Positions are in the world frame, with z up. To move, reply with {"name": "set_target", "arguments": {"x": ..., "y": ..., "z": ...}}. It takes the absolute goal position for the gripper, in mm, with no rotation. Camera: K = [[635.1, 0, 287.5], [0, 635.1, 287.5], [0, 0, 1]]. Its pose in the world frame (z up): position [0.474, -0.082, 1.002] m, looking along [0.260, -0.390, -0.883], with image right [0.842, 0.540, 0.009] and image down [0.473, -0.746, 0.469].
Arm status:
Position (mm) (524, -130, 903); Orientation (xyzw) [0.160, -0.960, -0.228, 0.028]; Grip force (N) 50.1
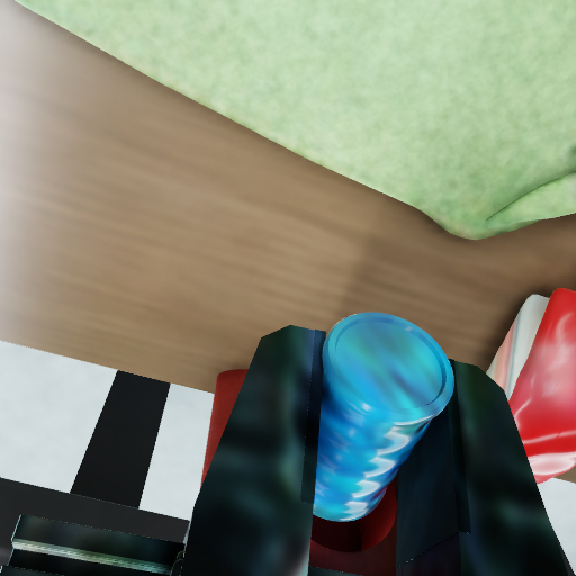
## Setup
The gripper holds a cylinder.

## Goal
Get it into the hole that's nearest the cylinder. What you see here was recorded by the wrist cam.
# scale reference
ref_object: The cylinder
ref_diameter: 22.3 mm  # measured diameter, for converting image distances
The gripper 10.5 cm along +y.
{"name": "set_target", "arguments": {"x": 524, "y": -25, "z": 903}}

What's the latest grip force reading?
50.1 N

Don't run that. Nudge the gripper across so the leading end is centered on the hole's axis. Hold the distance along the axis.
{"name": "set_target", "arguments": {"x": 527, "y": -130, "z": 905}}
